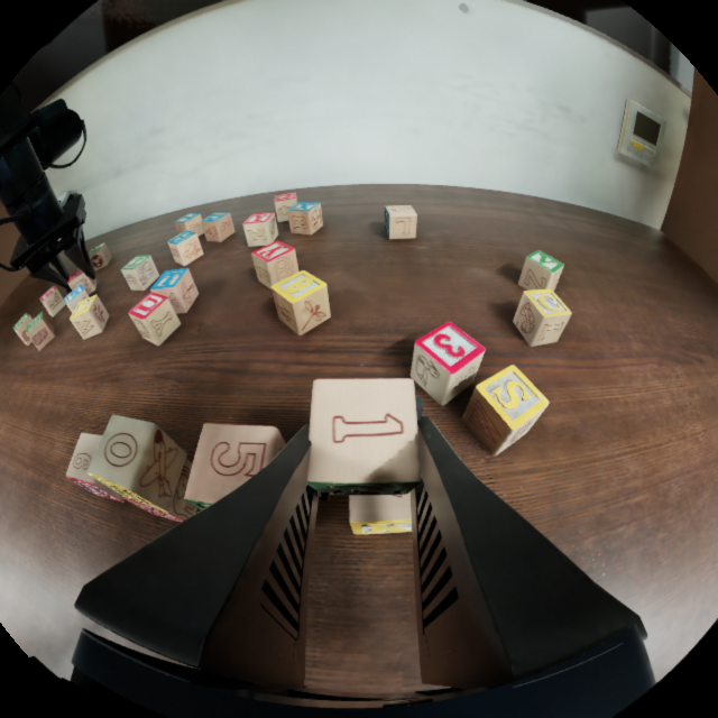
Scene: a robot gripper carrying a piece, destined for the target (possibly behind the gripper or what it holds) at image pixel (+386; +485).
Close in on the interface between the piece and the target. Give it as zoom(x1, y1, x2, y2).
zoom(260, 360, 480, 580)
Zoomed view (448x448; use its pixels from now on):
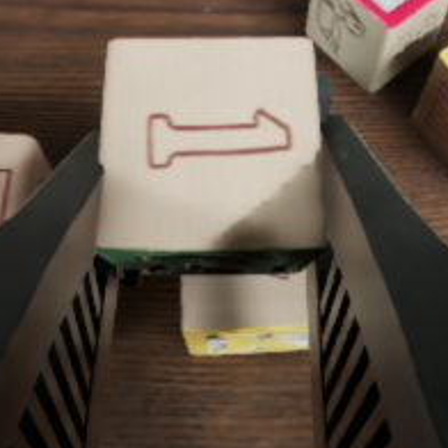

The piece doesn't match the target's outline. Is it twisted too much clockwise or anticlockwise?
clockwise

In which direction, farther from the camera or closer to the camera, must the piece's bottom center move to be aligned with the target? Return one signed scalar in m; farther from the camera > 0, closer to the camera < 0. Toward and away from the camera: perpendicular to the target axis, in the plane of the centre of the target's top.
-0.0058

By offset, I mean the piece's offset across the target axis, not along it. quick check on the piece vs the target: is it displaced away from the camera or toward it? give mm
away from the camera, 5.8 mm

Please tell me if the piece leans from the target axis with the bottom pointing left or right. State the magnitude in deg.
left, 1°

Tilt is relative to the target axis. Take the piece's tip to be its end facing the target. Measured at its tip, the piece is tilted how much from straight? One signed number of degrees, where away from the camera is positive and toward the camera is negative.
+11°

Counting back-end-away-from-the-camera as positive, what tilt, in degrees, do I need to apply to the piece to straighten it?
11 degrees
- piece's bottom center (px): (212, 190)
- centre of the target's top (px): (257, 256)
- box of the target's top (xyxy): [180, 183, 341, 333]
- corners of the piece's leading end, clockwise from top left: (132, 110), (292, 109), (299, 273), (124, 274)
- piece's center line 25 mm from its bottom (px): (210, 148)
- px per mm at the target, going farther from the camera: 4.7
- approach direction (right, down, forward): [0.04, 0.66, 0.75]
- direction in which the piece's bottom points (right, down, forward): [0.03, 0.52, 0.86]
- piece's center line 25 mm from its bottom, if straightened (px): (208, 118)
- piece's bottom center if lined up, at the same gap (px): (262, 222)
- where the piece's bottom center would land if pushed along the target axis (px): (214, 228)
